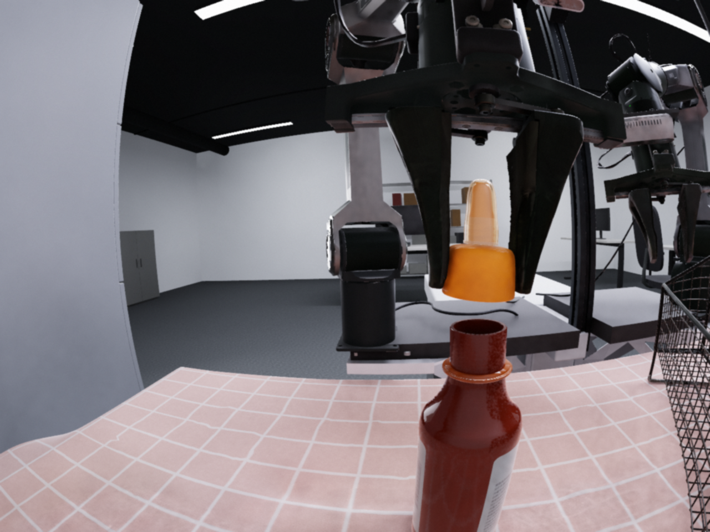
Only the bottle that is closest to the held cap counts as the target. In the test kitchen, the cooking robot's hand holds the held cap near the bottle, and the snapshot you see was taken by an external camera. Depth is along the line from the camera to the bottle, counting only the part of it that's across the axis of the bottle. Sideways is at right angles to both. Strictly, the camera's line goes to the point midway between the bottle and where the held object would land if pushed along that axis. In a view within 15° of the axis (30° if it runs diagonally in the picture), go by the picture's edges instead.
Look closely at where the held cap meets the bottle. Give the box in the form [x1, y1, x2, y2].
[350, 180, 560, 390]
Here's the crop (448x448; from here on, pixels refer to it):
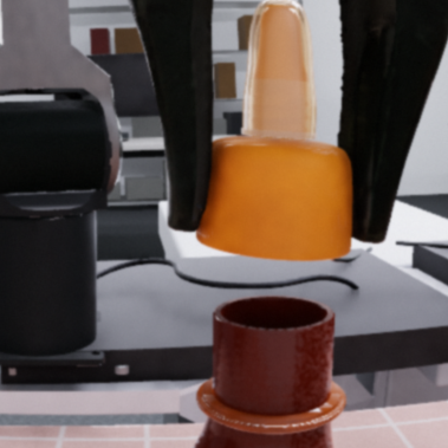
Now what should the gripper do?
Tilt the held cap's back end 5° to the left, pivoting on its lower end. Shift the held cap 5.3 mm toward the viewer. Then guide it straight on.
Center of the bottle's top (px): [274, 311]
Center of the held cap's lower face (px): [273, 244]
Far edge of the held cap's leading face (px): [273, 232]
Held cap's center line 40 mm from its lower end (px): [284, 46]
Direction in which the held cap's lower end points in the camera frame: [-0.03, 0.99, 0.11]
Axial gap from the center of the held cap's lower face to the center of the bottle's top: 12.6 mm
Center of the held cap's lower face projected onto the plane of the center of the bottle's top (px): [271, 304]
